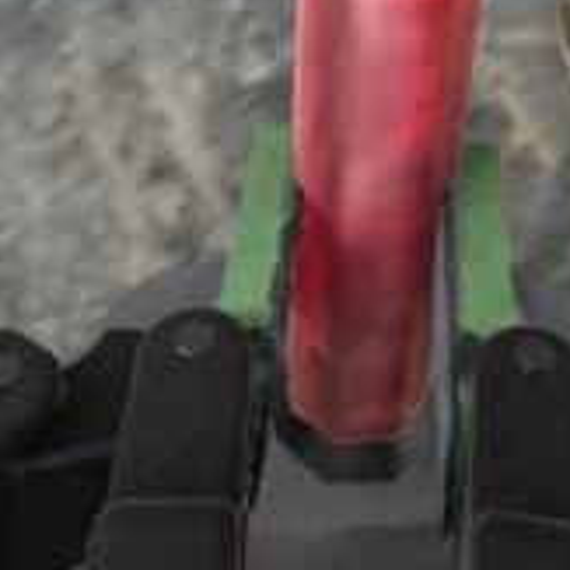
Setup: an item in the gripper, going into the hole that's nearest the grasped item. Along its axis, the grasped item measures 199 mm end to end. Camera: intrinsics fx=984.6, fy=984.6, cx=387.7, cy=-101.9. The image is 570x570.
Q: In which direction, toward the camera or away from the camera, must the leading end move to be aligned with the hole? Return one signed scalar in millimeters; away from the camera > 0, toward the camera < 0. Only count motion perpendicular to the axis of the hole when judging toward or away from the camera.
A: +10.3
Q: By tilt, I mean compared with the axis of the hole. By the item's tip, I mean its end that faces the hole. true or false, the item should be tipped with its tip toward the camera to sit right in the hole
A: false
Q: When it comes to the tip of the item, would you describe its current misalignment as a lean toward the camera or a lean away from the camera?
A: Toward
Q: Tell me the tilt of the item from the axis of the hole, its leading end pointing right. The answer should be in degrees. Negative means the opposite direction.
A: +8
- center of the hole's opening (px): (351, 403)
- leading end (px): (357, 385)
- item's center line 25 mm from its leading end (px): (364, 273)
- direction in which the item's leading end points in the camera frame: [-0.06, 0.90, 0.44]
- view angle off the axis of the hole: 34°
